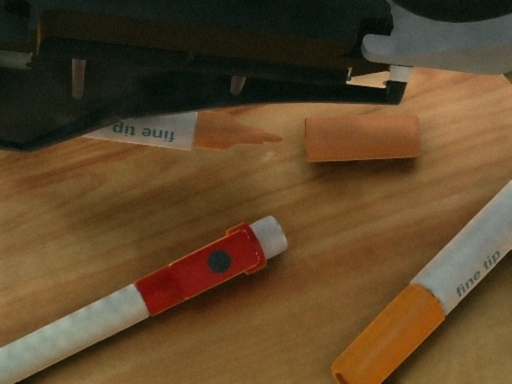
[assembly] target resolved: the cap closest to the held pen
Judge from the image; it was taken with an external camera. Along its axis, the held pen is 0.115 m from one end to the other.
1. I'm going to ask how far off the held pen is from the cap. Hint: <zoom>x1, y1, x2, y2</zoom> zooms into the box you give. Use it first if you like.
<zoom>180, 70, 340, 230</zoom>
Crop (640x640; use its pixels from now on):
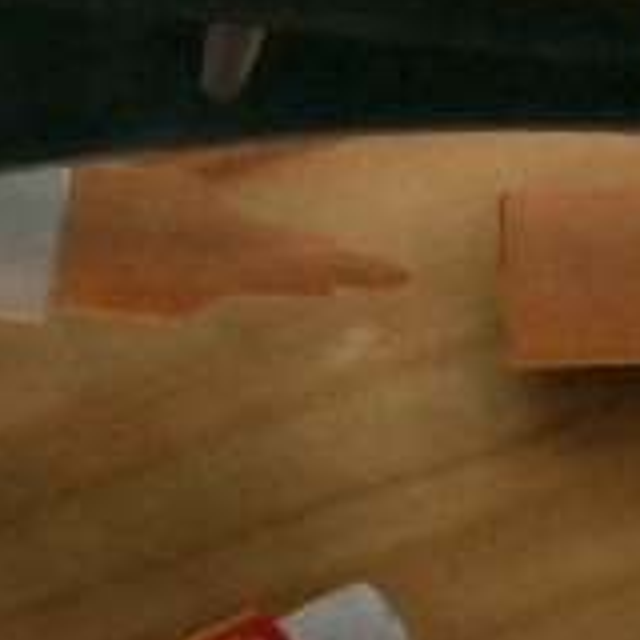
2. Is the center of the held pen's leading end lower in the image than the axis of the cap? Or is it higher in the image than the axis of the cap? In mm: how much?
0.3 mm higher
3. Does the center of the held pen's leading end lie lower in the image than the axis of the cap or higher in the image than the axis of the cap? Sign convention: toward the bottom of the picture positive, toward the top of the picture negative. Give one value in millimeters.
-0.3
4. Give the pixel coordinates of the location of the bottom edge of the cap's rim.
[507, 357]
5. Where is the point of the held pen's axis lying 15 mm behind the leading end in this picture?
[190, 249]
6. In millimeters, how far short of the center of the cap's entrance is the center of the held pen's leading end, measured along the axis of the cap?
6.5 mm
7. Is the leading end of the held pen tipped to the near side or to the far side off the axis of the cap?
Far side
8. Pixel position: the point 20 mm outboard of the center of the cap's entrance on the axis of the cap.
[215, 288]
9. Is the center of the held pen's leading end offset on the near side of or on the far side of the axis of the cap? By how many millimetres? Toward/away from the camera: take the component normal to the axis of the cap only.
Unclear from this view: probably between 17.0 mm to the near side and 5.0 mm to the far side. I'd look again from closer, or from another side.
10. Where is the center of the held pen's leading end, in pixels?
[407, 277]
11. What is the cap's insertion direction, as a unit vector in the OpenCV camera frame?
[1.00, -0.03, -0.08]
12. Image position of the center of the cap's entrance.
[504, 278]
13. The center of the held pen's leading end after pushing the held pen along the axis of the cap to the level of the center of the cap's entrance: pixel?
[501, 273]
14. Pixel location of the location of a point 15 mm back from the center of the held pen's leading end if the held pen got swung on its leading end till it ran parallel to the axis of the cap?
[189, 284]
